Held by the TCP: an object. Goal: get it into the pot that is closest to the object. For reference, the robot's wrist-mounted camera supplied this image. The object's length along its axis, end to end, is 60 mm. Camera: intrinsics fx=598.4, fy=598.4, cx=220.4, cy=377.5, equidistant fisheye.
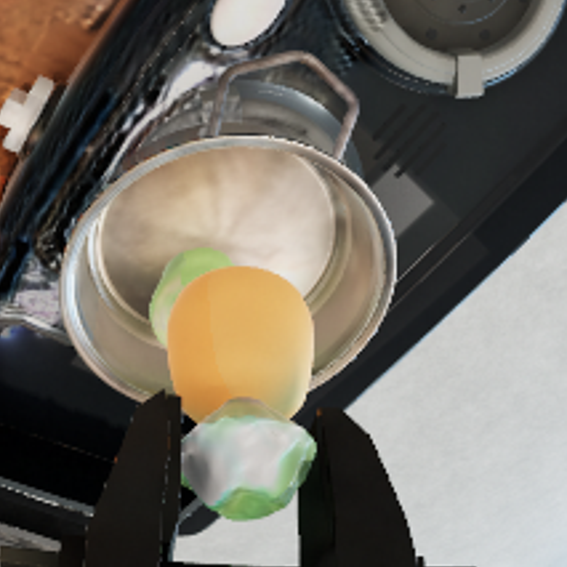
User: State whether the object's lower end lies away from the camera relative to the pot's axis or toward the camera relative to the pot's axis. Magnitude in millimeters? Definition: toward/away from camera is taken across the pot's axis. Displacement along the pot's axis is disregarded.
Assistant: 1.0 mm toward
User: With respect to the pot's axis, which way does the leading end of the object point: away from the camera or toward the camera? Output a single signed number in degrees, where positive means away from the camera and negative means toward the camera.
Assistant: -2.9
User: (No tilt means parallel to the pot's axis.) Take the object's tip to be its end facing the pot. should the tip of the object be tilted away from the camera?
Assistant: yes
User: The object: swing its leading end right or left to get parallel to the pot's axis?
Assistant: left
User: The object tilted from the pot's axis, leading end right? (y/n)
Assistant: yes
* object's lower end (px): (239, 314)
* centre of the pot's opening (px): (234, 298)
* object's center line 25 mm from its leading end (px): (241, 383)
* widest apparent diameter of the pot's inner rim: 324 px
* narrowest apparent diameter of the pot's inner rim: 262 px
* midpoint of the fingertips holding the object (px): (242, 423)
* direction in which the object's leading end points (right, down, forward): [0.00, -0.75, 0.66]
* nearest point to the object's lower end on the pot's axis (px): (239, 317)
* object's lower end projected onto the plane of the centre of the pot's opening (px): (234, 295)
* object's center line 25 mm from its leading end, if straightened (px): (255, 377)
